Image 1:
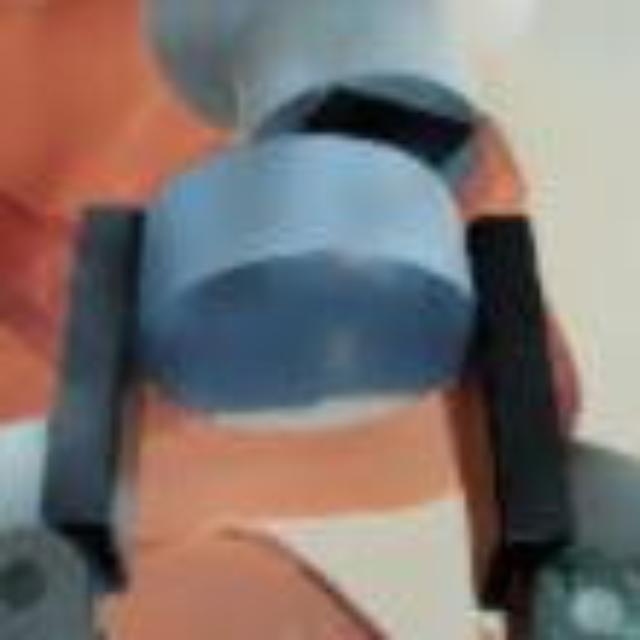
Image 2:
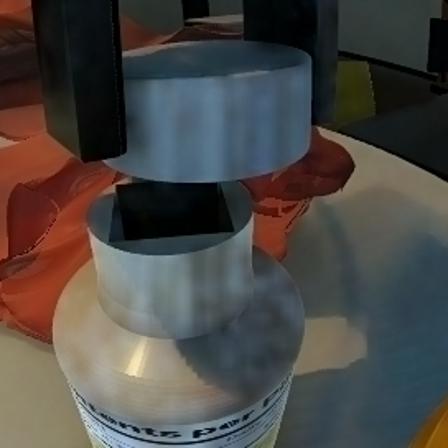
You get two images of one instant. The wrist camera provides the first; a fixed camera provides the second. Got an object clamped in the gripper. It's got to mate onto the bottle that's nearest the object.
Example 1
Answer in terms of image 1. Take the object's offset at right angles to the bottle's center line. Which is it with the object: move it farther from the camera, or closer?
Move it closer to the camera, 1.1 mm.

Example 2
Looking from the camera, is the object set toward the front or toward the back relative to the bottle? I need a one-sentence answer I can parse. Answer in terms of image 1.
It is set toward the back.

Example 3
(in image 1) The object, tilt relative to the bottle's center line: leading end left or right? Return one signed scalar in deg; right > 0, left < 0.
0.6

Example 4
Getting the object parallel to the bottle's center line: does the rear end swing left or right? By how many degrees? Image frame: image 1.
Right, 0.6°

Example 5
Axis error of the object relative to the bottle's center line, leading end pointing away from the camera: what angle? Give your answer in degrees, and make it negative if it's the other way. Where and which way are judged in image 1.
-1.3
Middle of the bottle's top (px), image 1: (365, 157)
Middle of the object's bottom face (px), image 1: (296, 238)
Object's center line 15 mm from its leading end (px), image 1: (309, 347)
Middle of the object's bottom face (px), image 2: (203, 136)
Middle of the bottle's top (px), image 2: (169, 205)
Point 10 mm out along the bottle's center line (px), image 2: (164, 155)
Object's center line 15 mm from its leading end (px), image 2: (197, 57)
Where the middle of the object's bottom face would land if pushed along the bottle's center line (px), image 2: (206, 185)
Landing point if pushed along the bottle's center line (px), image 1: (288, 174)
